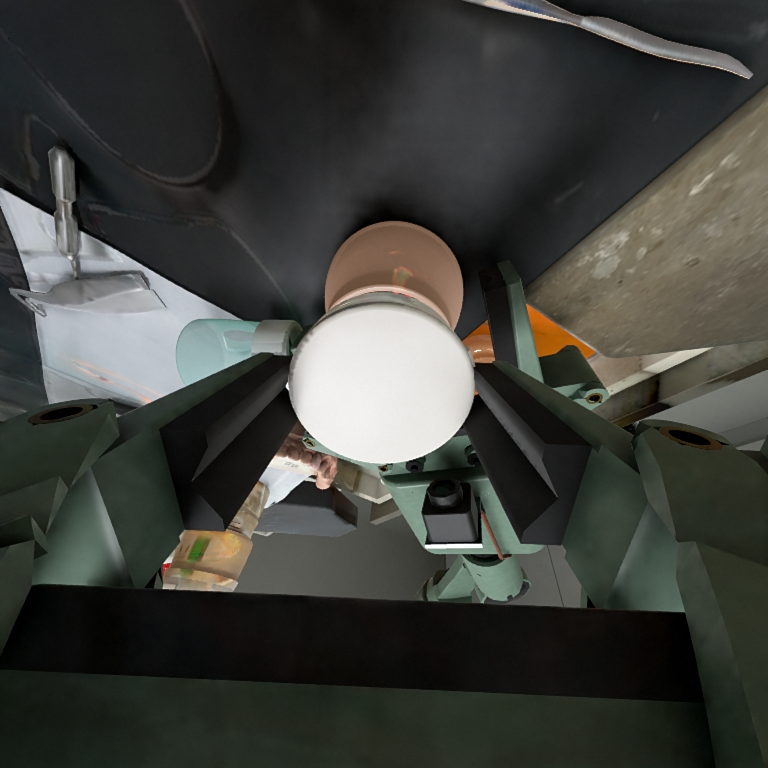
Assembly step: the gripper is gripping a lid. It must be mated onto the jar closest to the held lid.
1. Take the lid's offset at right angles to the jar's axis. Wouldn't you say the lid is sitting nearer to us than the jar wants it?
No
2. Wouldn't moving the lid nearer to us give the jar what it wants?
Yes
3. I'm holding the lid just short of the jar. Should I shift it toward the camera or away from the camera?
I should shift it toward the camera.
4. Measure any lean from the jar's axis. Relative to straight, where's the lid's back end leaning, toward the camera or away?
It's leaning toward the camera.
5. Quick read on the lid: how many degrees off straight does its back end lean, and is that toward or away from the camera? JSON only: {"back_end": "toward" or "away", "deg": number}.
{"back_end": "toward", "deg": 16}
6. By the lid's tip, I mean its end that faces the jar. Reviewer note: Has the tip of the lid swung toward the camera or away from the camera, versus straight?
The tip has swung 16° away from the camera.
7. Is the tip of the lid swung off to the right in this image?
No.
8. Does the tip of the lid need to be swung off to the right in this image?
Yes.
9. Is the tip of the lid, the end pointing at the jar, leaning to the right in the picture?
No
